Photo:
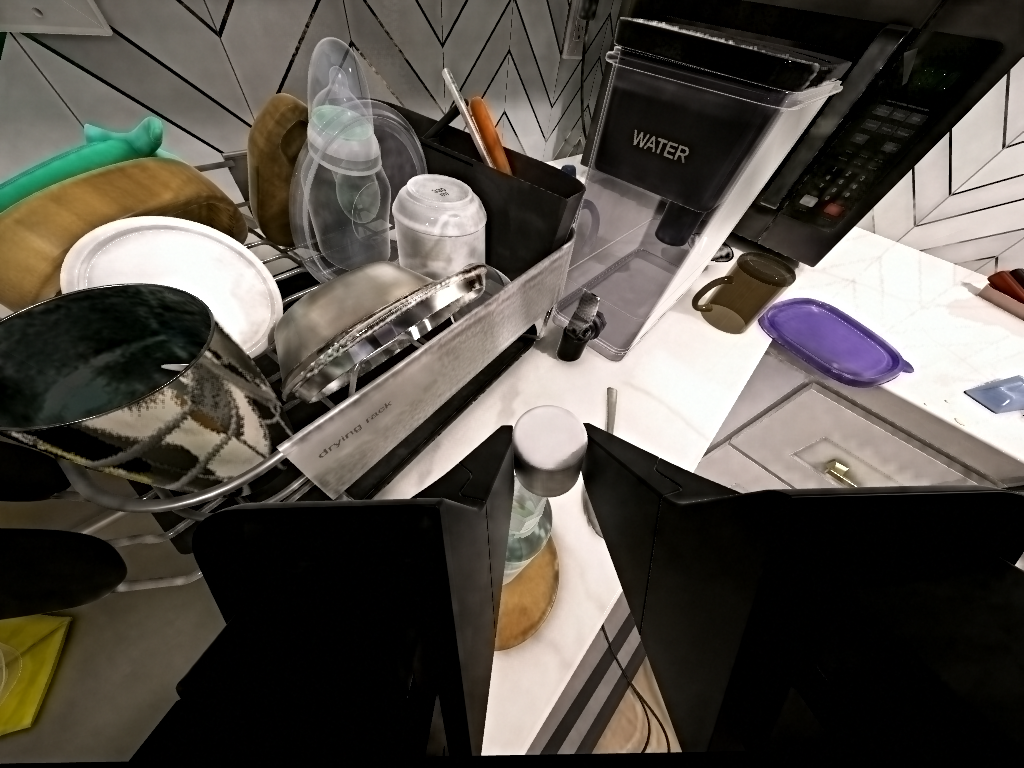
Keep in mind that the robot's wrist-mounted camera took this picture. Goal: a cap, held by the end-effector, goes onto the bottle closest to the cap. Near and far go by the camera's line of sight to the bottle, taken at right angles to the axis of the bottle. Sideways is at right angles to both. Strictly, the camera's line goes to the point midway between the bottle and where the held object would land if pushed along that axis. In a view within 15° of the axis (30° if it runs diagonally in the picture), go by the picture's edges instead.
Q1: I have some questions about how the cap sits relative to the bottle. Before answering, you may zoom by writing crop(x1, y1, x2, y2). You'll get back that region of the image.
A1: crop(430, 370, 600, 540)
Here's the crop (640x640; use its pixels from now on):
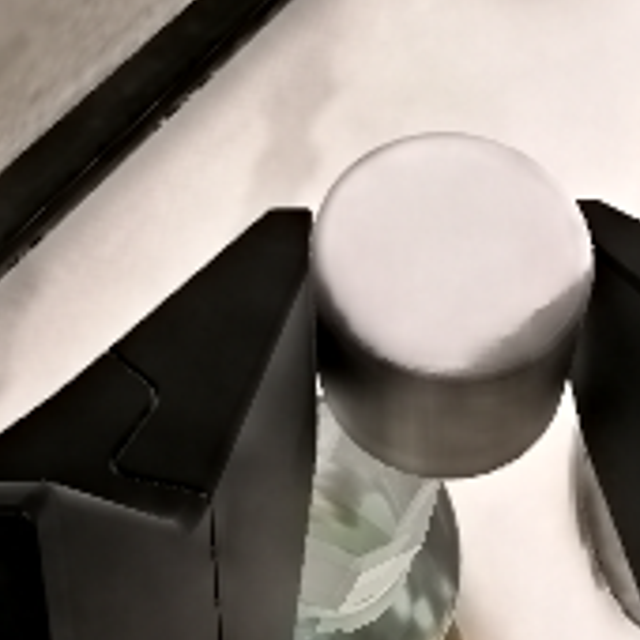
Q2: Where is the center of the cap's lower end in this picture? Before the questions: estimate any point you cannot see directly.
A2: (439,357)
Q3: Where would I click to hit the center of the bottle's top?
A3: (355,478)
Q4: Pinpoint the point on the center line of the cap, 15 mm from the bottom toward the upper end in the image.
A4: (447,279)
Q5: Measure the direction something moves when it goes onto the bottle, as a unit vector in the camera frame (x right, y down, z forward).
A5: [-0.12, 0.61, 0.79]
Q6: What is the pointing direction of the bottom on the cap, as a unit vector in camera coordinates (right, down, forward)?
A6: [0.05, 0.63, 0.77]
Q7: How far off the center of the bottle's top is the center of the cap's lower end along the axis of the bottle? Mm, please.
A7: 19 mm
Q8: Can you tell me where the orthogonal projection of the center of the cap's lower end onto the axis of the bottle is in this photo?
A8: (388,412)
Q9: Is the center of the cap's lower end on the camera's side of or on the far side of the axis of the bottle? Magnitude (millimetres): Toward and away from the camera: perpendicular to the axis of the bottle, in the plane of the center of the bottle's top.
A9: 7 mm to the far side
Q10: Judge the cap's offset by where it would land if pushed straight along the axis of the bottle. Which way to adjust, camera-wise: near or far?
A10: Near.
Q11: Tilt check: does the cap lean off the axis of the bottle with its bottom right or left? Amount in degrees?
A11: 9.4° right
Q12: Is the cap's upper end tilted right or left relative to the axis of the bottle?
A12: Left
